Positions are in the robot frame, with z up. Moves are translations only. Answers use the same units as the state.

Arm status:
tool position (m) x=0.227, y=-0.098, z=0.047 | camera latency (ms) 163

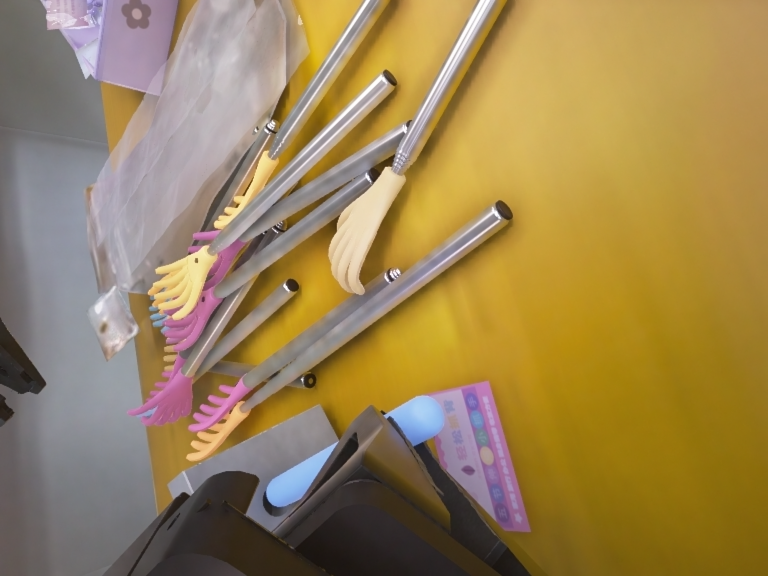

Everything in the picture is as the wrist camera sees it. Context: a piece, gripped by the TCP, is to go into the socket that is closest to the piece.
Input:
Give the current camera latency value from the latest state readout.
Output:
163 ms
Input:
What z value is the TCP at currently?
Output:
0.047
